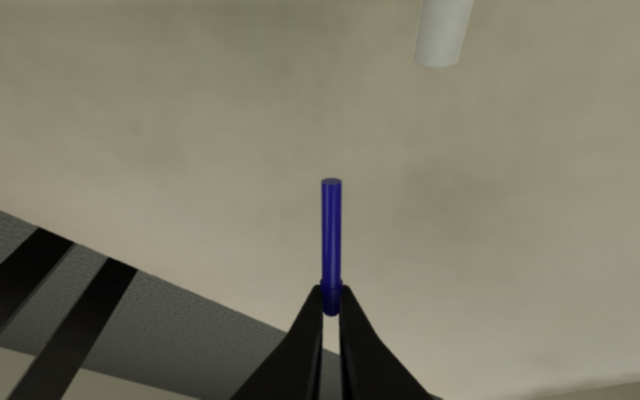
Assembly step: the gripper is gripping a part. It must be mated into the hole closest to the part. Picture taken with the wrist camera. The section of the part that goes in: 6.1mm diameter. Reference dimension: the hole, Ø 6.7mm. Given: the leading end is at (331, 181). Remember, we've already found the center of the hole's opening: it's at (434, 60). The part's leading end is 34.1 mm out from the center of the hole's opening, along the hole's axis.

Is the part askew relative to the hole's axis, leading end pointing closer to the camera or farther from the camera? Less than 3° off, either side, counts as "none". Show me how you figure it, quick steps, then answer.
Leading end at (331, 181)
30 mm back along its center line: (331, 266)
If it were straight, that would be at (332, 247)
The difference has a component of 21.6 px closer to the camera
At about 2.35 px/mm, that's 21.6 / 2.35 = 9.2 mm
Its tail end leans asin(9.2 / 30) = 18° that way, so its leading end points farther from the camera
Answer: Farther

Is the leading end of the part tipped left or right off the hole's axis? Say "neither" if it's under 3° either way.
neither

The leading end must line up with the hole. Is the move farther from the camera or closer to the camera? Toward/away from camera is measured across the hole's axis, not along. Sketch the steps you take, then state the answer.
Leading end at (331, 181), hole at (434, 60)
Gap along the axis ≈ 34.1 mm
Pushed straight in, it lands at (329, 53)
Its miss has a component of 5.6 px farther from the camera
Scale that way ≈ 1.41 px/mm
Offset = 5.6 / 1.41 = 4.0 mm
Answer: Closer

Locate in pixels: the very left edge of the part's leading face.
(321, 180)

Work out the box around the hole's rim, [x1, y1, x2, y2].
[415, 55, 453, 65]

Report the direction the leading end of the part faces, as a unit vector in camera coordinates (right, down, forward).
[-0.02, -0.92, -0.40]
